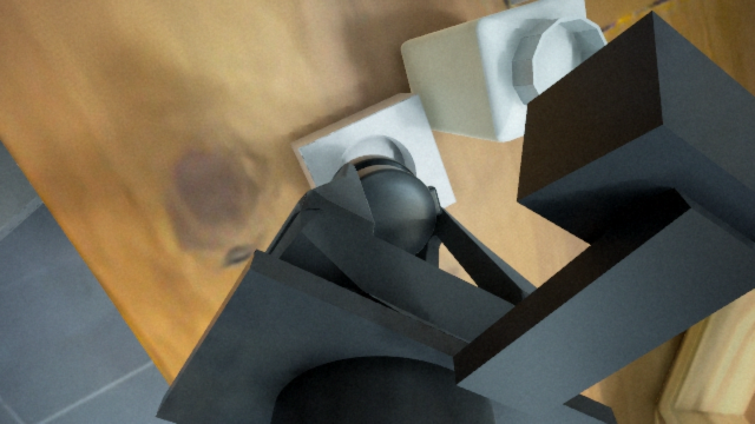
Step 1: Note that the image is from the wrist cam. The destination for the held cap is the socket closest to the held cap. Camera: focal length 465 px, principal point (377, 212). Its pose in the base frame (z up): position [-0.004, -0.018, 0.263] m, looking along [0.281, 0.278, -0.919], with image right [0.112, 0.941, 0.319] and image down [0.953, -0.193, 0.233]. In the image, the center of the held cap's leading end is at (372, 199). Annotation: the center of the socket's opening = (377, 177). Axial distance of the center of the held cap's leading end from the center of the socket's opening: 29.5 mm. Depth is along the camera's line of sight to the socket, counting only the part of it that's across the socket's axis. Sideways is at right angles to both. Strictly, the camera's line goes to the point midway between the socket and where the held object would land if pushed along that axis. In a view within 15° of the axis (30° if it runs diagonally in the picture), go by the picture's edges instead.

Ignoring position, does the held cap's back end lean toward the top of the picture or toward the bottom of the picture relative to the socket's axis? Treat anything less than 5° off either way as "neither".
down

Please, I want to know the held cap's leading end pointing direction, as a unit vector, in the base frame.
[-0.05, 0.11, -0.99]

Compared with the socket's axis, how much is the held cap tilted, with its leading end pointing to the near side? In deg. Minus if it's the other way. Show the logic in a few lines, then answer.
If it were straight, the held cap would be seen about 22° from end-on
It's seen about 20° from end-on
Its back end leans 22 - 20 = 2° to the near side, so its leading end points to the far side
So: -2

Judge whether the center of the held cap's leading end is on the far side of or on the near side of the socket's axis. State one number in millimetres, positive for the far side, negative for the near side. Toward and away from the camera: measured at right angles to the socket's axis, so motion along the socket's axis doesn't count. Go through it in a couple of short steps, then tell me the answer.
Leading end at (372, 199), socket at (377, 177)
Gap along the axis ≈ 29.5 mm
Pushed straight in, it lands at (355, 187)
Its miss has a component of 13.7 px to the near side
Scale that way ≈ 1.75 px/mm
Offset = 13.7 / 1.75 = 7.8 mm
So: -7.8

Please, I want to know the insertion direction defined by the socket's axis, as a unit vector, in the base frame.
[0.00, 0.00, -1.00]

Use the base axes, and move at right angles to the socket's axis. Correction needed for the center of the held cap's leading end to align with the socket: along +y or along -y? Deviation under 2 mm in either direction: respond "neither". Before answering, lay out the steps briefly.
Move toward the bottom of the picture ≈ -11.1 mm, along [0.78, -0.63, 0.00]
Move to the far side ≈ 7.8 mm, along [0.63, 0.78, 0.00]
y: -11.1 × -0.63 + 7.8 × 0.78 = 13.1 mm
So: +y

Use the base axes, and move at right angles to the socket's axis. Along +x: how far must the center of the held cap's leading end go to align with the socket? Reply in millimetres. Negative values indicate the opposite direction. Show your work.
Move toward the bottom of the picture ≈ -11.1 mm, along [0.78, -0.63, 0.00]
Move to the far side ≈ 7.8 mm, along [0.63, 0.78, 0.00]
x: -11.1 × 0.78 + 7.8 × 0.63 = -3.7 mm
So: -3.7

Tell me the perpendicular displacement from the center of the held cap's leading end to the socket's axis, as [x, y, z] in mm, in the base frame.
[-3.7, 13.1, 0.0]

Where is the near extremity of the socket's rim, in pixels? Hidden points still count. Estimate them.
(342, 155)
